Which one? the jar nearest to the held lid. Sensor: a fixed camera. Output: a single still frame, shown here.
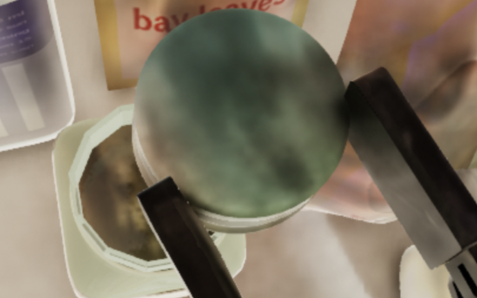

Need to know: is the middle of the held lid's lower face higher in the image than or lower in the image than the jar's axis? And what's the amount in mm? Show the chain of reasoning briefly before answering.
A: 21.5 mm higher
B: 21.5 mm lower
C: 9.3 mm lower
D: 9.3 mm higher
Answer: Leading end at (232, 132), jar at (154, 181)
Gap along the axis ≈ 10.1 mm
Pushed straight on, it lands at (226, 143)
Its miss has a component of 39.4 px up in the image
Scale that way ≈ 4.25 px/mm
Offset = 39.4 / 4.25 = 9.3 mm
=> D
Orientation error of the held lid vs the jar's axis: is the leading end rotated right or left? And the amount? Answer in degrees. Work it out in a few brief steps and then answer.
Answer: Leading end at (232, 132)
10 mm back along its center line: (238, 118)
If it were straight, that would be at (239, 119)
The difference has a component of 0.7 px left
At about 4.81 px/mm, that's 0.7 / 4.81 = 0.1 mm
Its top leans asin(0.1 / 10) = 1° that way, so its leading end points right
=> right, 1°
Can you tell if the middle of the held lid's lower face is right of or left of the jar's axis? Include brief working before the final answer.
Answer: Leading end at (232, 132), jar at (154, 181)
Gap along the axis ≈ 10.1 mm
Pushed straight on, it lands at (226, 143)
Its miss has a component of 71.7 px right
Scale that way ≈ 4.34 px/mm
Offset = 71.7 / 4.34 = 16.5 mm
=> right
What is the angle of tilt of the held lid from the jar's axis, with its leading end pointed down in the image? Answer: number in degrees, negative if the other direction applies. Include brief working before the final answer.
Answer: Leading end at (232, 132)
10 mm back along its center line: (238, 118)
If it were straight, that would be at (239, 119)
The difference has a component of 1.2 px up in the image
At about 4.68 px/mm, that's 1.2 / 4.68 = 0.3 mm
Its top leans asin(0.3 / 10) = 2° that way, so its leading end points down in the image
=> +2
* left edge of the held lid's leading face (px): (129, 130)
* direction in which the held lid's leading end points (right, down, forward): [-0.06, 0.23, 0.97]
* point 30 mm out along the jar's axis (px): (160, 150)
